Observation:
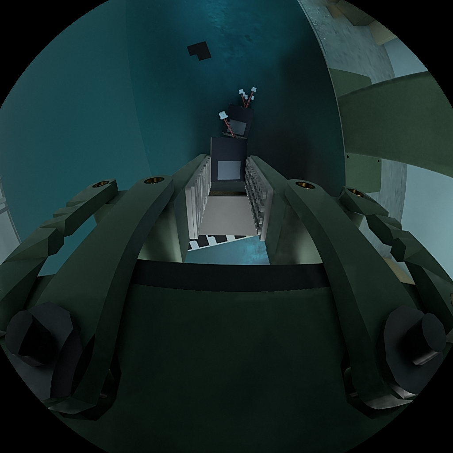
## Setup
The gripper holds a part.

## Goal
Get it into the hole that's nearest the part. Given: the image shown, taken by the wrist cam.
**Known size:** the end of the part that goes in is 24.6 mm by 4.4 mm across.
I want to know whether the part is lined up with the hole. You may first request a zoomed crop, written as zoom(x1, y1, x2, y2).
zoom(150, 110, 280, 240)
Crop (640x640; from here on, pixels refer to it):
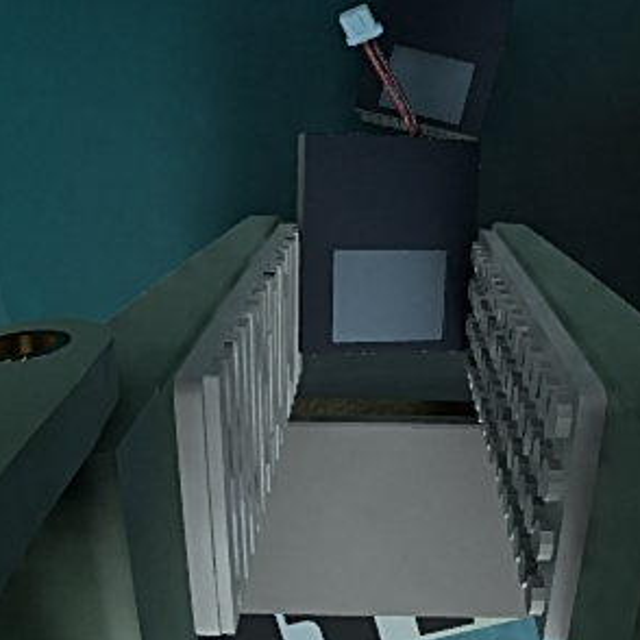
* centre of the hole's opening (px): [385, 407]
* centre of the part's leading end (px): [383, 350]
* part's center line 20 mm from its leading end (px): [388, 210]
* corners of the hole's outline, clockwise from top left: [291, 398], [480, 402], [487, 417], [283, 414]
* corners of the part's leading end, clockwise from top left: [295, 350], [458, 345], [469, 351], [301, 356]
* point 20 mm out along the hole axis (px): [387, 277]
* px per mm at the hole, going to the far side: 1.5
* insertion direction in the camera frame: [-0.01, 0.91, 0.41]
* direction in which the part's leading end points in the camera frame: [-0.03, 0.90, 0.44]
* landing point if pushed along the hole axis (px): [382, 419]

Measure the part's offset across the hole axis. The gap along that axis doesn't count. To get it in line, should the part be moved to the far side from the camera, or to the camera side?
To the far side from the camera, 7.8 mm.

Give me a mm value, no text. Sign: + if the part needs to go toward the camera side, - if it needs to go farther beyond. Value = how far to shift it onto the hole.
-7.8

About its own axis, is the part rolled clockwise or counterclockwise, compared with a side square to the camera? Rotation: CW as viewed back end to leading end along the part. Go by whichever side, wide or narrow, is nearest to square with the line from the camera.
counterclockwise

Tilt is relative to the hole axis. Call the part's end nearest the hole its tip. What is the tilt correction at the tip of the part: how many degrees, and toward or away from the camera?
2° toward the camera

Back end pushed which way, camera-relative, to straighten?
Away from the camera.

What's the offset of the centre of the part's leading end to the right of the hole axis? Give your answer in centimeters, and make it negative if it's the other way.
-0.04

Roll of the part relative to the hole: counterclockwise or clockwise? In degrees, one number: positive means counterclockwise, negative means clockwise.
17

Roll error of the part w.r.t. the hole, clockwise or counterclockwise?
counterclockwise

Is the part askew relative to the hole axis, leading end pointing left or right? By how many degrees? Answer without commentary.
1 degree left

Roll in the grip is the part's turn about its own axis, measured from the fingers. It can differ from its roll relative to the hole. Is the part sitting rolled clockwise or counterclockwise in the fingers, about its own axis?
counterclockwise
